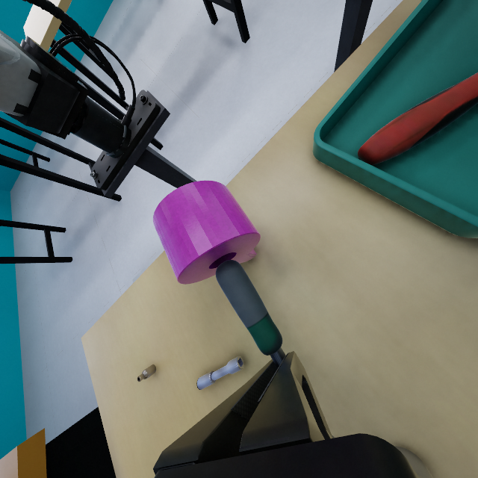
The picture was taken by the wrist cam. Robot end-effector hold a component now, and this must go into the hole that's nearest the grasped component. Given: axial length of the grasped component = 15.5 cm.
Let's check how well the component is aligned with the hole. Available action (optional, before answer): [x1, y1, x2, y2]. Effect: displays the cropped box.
[170, 220, 300, 350]
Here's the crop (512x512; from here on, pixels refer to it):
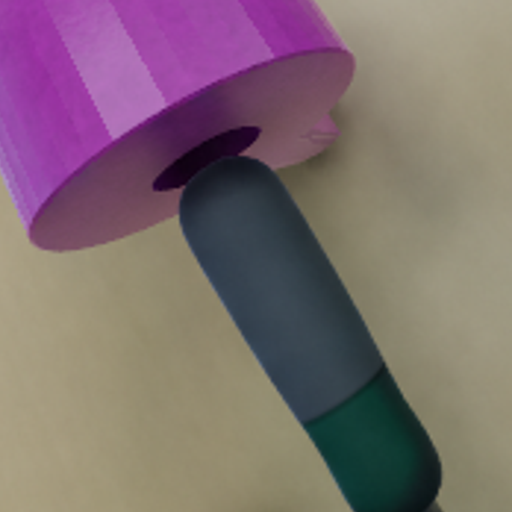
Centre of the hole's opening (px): [208, 159]
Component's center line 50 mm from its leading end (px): [345, 401]
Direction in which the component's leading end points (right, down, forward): [-0.52, -0.80, 0.30]
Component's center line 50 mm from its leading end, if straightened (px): [342, 404]
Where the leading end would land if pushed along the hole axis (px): [205, 158]

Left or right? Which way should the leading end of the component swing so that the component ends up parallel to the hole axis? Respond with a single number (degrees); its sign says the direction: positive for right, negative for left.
+1

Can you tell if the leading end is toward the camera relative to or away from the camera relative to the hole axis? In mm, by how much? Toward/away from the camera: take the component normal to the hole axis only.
Unclear from this view: somewhere between 4 mm toward and 6 mm away. A closer look or another angle would help.
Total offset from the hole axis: 2 mm
